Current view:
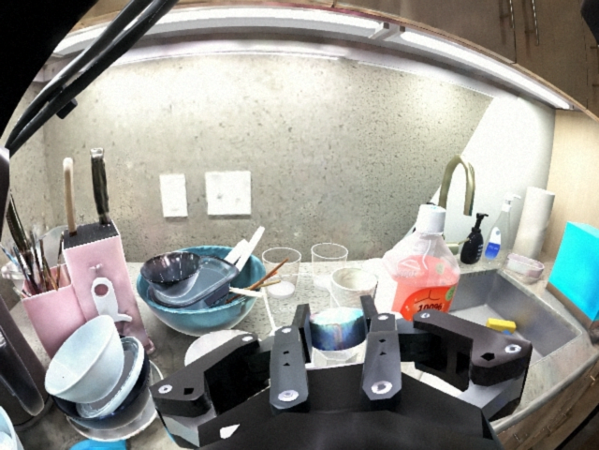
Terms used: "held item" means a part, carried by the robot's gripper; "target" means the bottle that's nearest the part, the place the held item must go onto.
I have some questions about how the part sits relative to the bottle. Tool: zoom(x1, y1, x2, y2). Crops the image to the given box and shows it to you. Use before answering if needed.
zoom(290, 290, 390, 390)
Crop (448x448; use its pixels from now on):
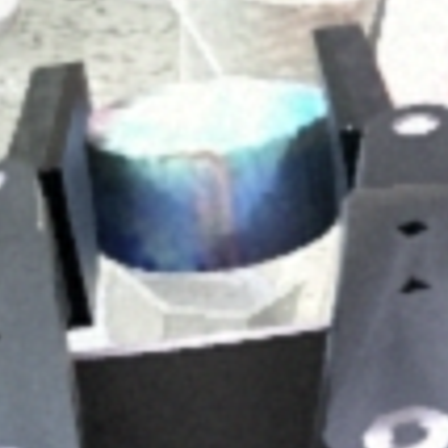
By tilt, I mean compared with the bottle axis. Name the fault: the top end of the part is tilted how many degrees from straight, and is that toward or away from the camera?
20 degrees away from the camera
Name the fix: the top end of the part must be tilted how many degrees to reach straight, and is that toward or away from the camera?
20 degrees toward the camera
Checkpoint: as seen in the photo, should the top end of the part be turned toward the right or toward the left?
right
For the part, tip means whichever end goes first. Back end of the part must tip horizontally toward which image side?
Right
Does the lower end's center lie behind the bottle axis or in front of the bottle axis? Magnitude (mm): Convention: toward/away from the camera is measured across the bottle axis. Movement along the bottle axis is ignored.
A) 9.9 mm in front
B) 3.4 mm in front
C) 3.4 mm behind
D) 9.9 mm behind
B
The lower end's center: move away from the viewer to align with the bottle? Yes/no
Yes
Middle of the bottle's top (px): [207, 248]
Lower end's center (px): [216, 222]
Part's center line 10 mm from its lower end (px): [208, 153]
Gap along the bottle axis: 8.2 mm
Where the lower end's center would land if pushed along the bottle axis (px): [209, 265]
